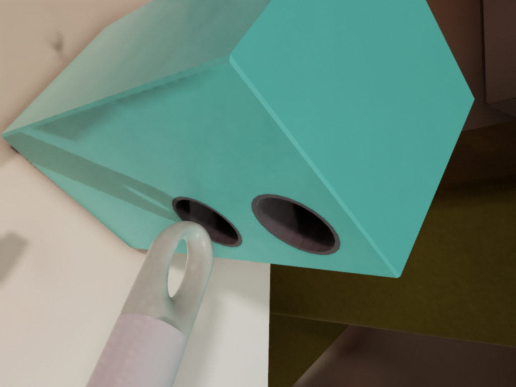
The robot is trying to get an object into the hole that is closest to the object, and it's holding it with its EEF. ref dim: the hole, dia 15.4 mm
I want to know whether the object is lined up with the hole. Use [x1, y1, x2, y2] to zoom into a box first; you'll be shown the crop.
[0, 87, 300, 387]
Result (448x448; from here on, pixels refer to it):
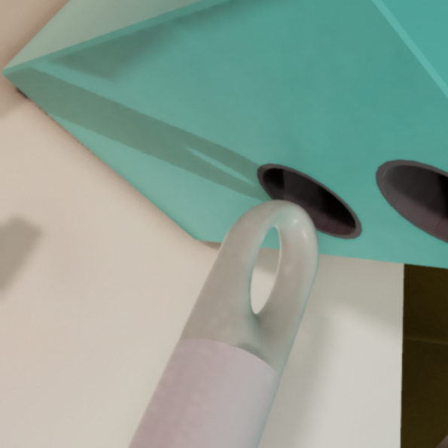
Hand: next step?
Tilt the object's rear end 10 degrees left and 14 degrees to the far side, pivoting on its leading end. Shift the object 1.7 mm right and 0.6 mm to the near side. Then push it straight in.
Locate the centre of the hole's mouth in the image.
(308, 202)
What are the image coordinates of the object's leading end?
(290, 208)
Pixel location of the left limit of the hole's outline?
(263, 173)
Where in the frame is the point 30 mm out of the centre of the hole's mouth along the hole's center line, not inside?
(185, 391)
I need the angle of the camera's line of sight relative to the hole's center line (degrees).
69 degrees
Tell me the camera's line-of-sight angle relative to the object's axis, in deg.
57 degrees
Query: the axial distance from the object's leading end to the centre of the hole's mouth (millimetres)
2.0 mm
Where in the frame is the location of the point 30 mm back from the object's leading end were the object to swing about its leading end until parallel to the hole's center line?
(163, 398)
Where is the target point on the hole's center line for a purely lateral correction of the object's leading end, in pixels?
(301, 213)
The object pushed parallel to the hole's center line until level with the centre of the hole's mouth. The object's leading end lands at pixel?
(297, 197)
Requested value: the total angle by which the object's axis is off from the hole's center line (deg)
17 degrees
